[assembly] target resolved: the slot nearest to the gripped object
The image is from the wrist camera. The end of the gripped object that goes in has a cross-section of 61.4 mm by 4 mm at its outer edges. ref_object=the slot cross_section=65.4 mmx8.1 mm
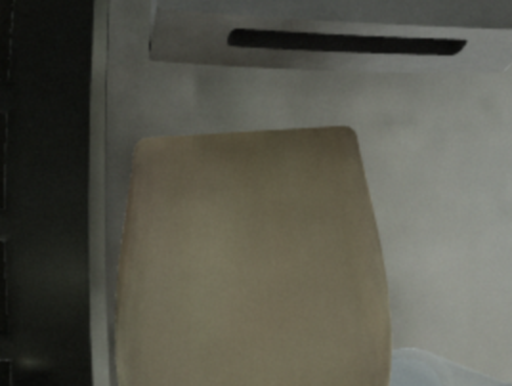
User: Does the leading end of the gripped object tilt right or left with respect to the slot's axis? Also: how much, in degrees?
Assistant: 0°
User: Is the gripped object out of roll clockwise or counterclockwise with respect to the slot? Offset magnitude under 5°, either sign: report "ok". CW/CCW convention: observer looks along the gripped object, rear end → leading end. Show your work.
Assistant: Across its leading end, its midline runs from (145, 137) to (344, 124)
Matched to the slot, that would run from (143, 122) to (339, 139)
So it's rolled about 15° counterclockwise
Answer: counterclockwise
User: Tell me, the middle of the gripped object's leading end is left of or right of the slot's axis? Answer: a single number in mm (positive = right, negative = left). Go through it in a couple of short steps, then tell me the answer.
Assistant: Leading end at (244, 132), slot at (355, 44)
Gap along the axis ≈ 12.4 mm
Pushed straight in, it lands at (242, 92)
Its miss has a component of 118.1 px left
Scale that way ≈ 3.77 px/mm
Offset = 118.1 / 3.77 = 31.3 mm
Answer: -31.3
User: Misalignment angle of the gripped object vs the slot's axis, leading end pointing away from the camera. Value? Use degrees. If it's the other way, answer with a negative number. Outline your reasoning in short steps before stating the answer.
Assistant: If it were straight, the gripped object would be seen about 67° from end-on
It's seen about 55° from end-on
Its rear end leans 67 - 55 = 12° toward the camera, so its leading end points away from the camera
Answer: 12
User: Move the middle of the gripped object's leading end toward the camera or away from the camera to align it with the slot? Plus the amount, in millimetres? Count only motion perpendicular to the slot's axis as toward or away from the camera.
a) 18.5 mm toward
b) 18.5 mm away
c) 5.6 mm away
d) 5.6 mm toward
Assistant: a
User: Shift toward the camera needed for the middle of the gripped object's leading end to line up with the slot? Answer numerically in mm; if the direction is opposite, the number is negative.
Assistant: 18.5
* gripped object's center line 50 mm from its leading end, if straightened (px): (255, 317)
